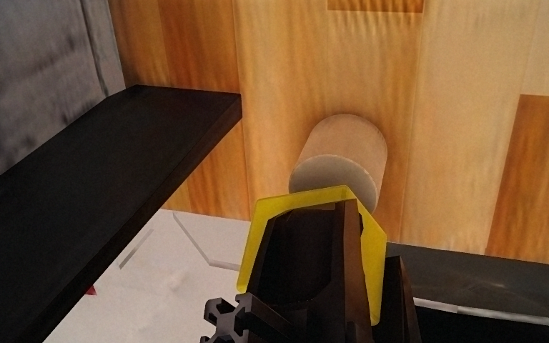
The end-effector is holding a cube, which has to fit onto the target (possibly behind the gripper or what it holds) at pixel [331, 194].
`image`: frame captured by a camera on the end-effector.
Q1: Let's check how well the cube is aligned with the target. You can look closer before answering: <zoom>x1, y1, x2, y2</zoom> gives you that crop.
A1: <zoom>220, 130, 420, 330</zoom>
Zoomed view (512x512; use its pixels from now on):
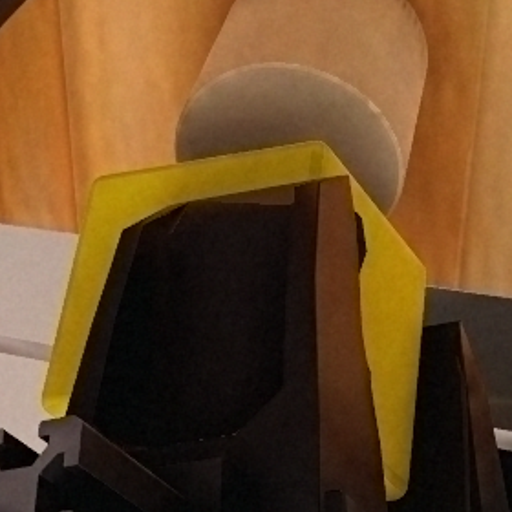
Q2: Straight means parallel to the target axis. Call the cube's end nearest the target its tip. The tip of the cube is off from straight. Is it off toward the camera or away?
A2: toward
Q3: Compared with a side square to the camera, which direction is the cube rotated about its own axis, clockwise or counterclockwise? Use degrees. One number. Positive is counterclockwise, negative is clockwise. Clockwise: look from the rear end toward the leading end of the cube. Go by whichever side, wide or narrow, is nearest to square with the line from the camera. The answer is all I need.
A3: +31.2
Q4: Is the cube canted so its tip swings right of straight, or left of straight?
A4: Left
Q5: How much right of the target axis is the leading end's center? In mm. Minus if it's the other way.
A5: -0.6
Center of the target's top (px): (285, 165)
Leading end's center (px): (261, 219)
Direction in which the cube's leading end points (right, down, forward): [0.18, -0.82, 0.54]
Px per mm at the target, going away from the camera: 6.6
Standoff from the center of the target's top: 11.6 mm
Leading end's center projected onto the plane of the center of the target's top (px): (280, 164)
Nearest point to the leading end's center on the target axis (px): (266, 220)
